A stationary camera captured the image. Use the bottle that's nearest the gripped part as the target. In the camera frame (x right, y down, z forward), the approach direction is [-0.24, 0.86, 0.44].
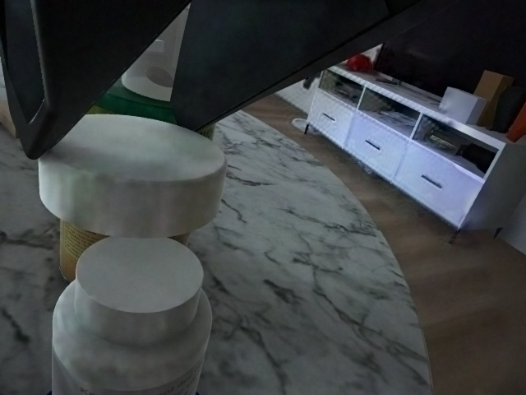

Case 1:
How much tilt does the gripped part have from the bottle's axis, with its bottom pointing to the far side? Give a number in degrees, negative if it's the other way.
-2

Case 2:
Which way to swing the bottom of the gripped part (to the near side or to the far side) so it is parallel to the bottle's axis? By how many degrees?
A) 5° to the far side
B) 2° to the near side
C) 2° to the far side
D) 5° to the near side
C

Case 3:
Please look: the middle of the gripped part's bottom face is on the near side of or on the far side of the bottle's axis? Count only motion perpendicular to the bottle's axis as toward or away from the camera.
near side
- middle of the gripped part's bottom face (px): (135, 193)
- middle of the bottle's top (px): (143, 267)
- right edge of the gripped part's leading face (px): (219, 202)
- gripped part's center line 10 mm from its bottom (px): (139, 160)
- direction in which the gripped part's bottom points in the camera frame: [-0.23, 0.88, 0.42]
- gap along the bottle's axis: 31.3 mm
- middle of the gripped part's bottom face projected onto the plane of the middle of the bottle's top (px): (126, 280)
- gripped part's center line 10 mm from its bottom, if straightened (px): (139, 160)
